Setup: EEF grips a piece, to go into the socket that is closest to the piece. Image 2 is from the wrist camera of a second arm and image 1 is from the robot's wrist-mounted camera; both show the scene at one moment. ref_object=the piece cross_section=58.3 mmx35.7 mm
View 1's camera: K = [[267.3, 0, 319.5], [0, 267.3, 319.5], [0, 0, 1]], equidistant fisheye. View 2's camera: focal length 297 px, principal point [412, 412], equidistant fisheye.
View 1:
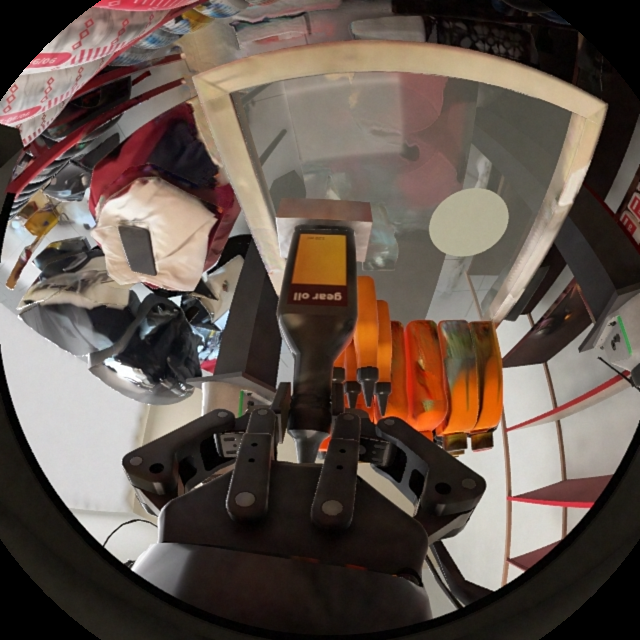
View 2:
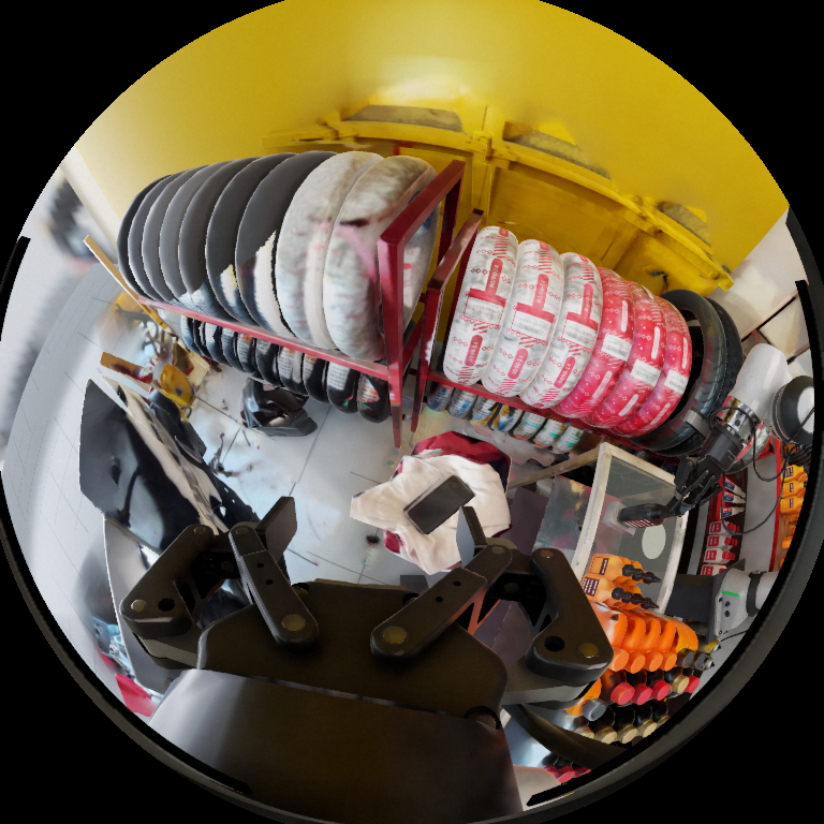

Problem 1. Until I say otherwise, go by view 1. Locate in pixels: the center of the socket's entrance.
[323, 240]
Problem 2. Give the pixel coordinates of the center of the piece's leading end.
[323, 242]
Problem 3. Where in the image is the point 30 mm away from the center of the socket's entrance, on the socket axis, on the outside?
[322, 262]
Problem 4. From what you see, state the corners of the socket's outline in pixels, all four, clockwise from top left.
[291, 224], [356, 227], [352, 255], [293, 252]
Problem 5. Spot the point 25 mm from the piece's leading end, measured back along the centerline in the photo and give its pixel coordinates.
[322, 260]
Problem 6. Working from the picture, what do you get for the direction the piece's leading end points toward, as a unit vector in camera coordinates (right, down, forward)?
[0.06, -0.82, 0.57]
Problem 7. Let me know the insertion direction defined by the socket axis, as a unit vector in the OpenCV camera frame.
[0.05, -0.84, 0.53]
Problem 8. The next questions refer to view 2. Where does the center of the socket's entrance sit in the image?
[626, 518]
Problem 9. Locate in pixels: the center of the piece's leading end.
[627, 518]
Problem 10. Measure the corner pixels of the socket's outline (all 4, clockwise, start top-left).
[620, 506], [636, 516], [631, 530], [615, 520]
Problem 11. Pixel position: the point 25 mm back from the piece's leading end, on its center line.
[634, 517]
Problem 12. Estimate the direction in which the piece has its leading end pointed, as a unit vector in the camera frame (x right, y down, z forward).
[-0.05, 0.38, 0.92]
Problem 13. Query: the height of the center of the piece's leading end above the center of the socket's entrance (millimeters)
4
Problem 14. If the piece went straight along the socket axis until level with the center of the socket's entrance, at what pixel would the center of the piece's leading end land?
[626, 518]
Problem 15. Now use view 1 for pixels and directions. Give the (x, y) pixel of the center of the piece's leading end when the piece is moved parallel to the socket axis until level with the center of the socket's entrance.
[323, 240]
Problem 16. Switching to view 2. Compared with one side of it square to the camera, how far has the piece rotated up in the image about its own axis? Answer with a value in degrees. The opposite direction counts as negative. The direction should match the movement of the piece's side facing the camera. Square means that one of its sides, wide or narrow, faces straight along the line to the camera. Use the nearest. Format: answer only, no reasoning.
27
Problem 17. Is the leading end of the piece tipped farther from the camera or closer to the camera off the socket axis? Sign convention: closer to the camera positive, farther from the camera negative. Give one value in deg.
1
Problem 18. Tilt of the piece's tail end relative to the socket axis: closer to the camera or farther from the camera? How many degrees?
1° farther
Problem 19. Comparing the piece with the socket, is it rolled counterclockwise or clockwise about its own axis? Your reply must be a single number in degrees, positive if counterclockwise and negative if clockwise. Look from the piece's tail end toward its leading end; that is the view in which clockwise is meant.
2
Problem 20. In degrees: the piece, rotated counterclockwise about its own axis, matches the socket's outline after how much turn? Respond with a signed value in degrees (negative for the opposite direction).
-2
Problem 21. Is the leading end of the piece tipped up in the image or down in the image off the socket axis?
Down
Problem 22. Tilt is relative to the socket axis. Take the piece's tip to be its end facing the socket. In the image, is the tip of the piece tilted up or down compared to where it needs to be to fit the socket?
down
